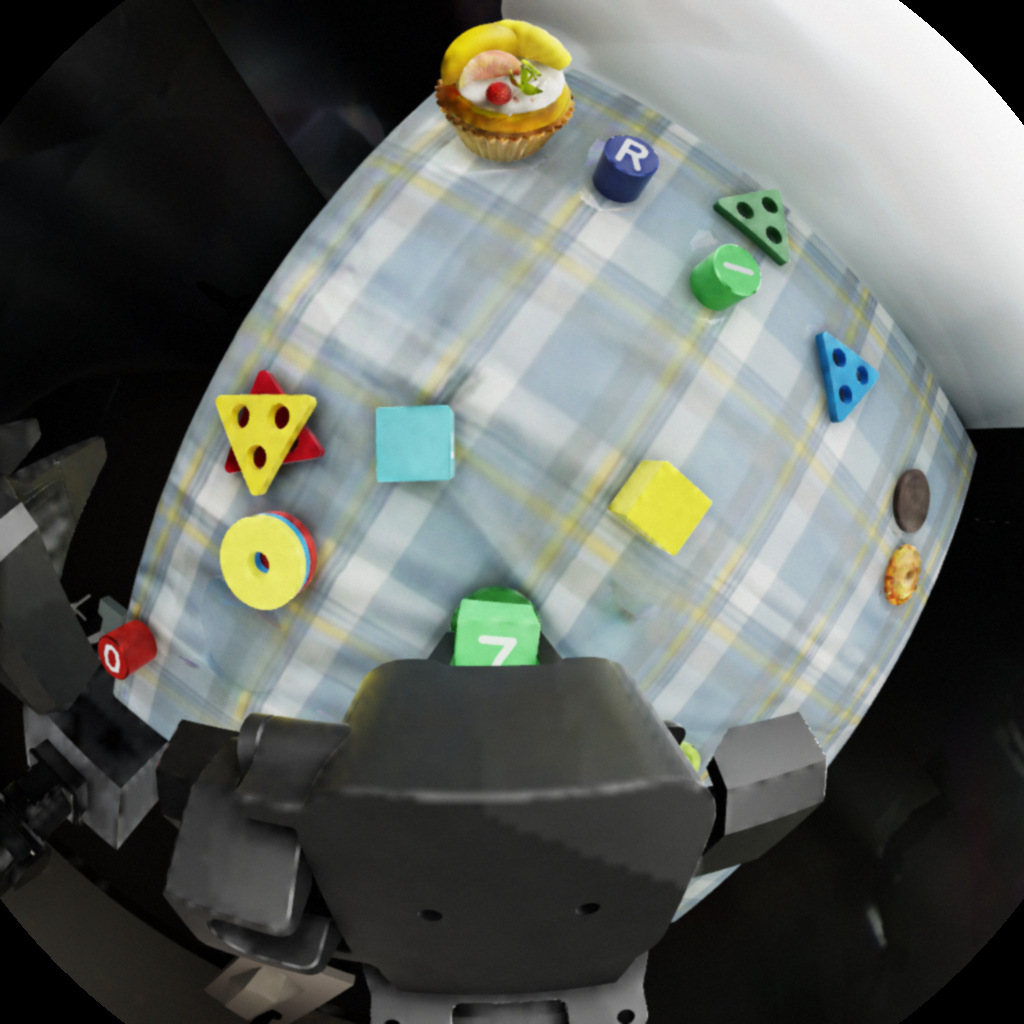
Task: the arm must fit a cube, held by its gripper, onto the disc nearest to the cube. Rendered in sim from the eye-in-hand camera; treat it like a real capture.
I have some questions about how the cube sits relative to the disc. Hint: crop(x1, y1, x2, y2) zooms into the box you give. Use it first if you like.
crop(410, 500, 640, 730)
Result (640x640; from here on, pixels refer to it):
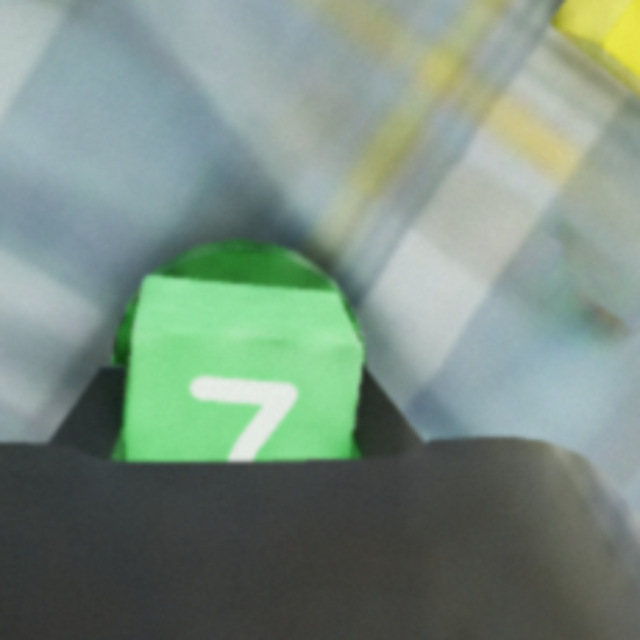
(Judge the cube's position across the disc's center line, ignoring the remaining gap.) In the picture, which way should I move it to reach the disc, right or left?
right
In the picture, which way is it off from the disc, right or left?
left
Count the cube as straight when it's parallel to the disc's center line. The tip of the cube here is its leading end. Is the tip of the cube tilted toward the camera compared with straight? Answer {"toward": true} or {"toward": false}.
{"toward": false}
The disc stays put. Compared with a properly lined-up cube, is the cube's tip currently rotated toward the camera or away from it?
The tip is rotated 5° away from the camera.
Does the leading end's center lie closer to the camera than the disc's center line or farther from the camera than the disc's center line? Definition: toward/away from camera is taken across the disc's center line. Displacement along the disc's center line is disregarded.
closer
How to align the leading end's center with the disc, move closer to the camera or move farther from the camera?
farther
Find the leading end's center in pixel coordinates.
[232, 375]
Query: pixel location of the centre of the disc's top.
[239, 373]
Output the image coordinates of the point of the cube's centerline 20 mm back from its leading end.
[236, 420]
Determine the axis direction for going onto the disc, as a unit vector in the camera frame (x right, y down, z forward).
[-0.07, -0.12, 0.99]
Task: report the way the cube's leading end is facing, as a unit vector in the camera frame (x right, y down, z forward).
[-0.06, -0.04, 1.00]
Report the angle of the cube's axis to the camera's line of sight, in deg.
18
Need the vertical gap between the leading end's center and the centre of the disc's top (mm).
19.9
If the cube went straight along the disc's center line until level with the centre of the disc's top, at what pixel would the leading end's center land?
[229, 330]
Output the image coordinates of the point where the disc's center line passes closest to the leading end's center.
[244, 422]
